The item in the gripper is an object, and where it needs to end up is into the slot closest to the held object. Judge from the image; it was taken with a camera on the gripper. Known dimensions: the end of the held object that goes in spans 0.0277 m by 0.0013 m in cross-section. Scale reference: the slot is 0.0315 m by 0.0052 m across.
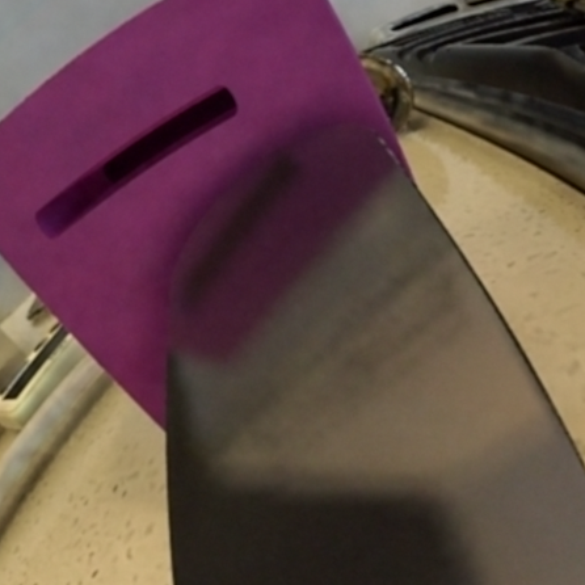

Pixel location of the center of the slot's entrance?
[128, 162]
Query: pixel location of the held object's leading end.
[257, 167]
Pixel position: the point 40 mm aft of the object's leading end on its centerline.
[309, 446]
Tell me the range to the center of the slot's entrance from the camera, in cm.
6.9 cm
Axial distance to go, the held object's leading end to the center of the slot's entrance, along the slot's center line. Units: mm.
Can't tell exactly when looking along the axis: probably 0 to 8 mm. A look from the side would help.
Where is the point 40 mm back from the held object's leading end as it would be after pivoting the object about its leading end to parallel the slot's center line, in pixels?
[284, 307]
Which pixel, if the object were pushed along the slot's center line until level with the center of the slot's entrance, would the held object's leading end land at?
[255, 160]
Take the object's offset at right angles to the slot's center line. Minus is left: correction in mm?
-16.6 mm
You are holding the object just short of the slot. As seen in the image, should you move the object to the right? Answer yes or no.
No
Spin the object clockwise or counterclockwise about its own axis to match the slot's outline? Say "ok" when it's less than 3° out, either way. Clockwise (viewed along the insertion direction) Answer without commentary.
Clockwise
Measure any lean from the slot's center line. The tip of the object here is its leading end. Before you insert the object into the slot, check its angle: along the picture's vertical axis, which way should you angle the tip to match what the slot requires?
Down
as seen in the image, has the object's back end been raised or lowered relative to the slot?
it's been lowered.
